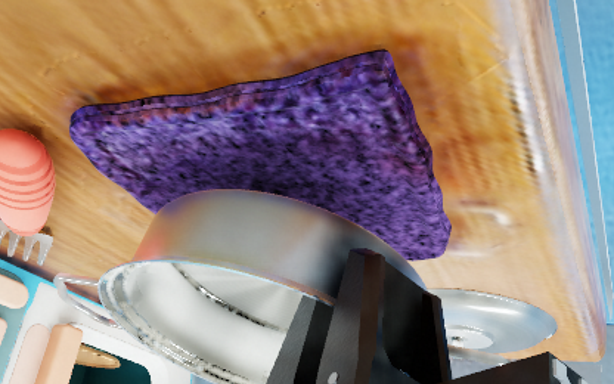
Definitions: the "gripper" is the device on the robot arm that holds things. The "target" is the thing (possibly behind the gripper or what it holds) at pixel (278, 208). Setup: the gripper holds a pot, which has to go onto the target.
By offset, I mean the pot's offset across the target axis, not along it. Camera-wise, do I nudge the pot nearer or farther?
farther
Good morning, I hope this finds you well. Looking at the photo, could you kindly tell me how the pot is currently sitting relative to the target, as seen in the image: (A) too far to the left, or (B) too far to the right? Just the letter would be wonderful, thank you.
B
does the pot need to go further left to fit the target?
yes
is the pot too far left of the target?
no
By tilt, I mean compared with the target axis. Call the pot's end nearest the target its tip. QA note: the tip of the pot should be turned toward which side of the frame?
Left
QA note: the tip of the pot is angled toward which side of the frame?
Right
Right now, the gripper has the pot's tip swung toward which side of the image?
Right
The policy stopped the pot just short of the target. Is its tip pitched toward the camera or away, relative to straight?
Its tip is pitched away from the camera.
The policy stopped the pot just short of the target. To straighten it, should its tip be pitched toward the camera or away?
Its tip should be pitched toward the camera.
